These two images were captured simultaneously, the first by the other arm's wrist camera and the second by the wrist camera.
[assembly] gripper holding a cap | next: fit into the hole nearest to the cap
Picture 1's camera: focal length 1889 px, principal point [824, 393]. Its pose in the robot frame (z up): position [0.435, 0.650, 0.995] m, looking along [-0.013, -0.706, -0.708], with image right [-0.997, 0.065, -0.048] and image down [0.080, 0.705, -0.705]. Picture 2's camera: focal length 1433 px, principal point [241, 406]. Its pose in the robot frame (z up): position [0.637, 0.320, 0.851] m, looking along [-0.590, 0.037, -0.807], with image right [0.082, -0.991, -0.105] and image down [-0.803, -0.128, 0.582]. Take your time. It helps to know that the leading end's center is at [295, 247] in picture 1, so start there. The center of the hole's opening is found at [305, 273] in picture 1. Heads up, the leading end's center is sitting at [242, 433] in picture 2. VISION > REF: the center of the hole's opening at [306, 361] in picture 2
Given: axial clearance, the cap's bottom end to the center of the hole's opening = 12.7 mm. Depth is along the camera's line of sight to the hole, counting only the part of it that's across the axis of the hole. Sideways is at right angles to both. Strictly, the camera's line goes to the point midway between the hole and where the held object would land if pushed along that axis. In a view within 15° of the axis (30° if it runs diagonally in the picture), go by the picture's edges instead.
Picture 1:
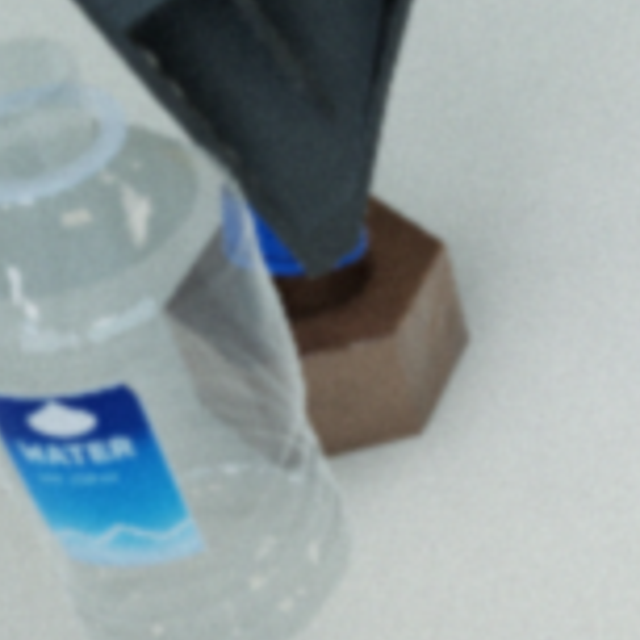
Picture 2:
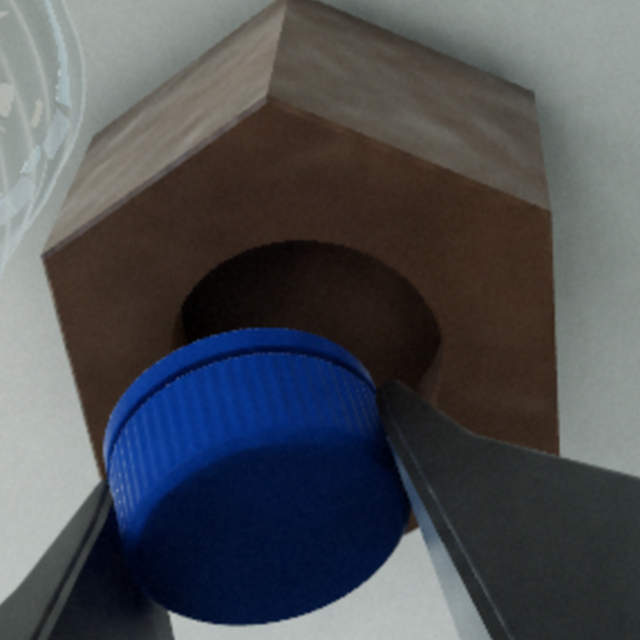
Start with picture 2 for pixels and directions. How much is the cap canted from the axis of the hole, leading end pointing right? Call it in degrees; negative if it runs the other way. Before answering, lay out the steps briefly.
Leading end at [242, 433]
10 mm back along its center line: [261, 501]
If it were straight, that would be at [232, 492]
The difference has a component of 30.1 px right
At about 9.75 px/mm, that's 30.1 / 9.75 = 3.1 mm
Its tail end leans asin(3.1 / 10) = 18° that way, so its leading end points left
Answer: -18
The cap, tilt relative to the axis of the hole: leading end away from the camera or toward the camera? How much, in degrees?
Toward, 7°
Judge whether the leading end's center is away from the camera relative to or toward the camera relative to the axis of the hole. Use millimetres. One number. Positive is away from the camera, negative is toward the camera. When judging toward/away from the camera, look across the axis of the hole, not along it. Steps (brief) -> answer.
Picture 2: leading end at [242, 433], hole at [306, 361]
Picture 1: leading end at [295, 247], hole at [305, 273]
Let g be the gap along the axis, d the offset away from picture 2's camera, and s the offset to the right in picture 2
s ≈ -5.8 mm
In picture 2 it looks 8.5 mm out along the axis: 0.56 g + 0.83 d + 0.03 s = 8.5
In picture 1 it looks 6.1 mm out along the axis: 0.78 g - 0.21 d + 0.59 s = 6.1
Solving: g = 12.7 mm, d = 1.9 mm
Answer: 1.9
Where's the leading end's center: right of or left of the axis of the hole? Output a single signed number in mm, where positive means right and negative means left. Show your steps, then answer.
Leading end at [242, 433], hole at [306, 361]
Gap along the axis ≈ 12.7 mm
Pushed straight in, it lands at [254, 367]
Its miss has a component of 50.8 px left
Scale that way ≈ 8.74 px/mm
Offset = 50.8 / 8.74 = 5.8 mm
Answer: -5.8
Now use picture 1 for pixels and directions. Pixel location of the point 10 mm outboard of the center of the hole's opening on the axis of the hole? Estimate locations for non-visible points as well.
[294, 240]
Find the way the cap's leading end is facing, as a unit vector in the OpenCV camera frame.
[-0.06, 0.89, 0.45]
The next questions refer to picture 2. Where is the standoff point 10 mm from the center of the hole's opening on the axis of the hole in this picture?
[300, 412]
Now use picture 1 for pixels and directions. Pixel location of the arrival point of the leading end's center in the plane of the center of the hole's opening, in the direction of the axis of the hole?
[309, 290]
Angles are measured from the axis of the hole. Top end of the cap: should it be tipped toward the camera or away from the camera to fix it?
toward
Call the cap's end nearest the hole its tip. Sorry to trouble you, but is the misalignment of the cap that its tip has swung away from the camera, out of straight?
No
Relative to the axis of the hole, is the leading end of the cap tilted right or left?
Left
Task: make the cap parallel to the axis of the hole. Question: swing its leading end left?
No
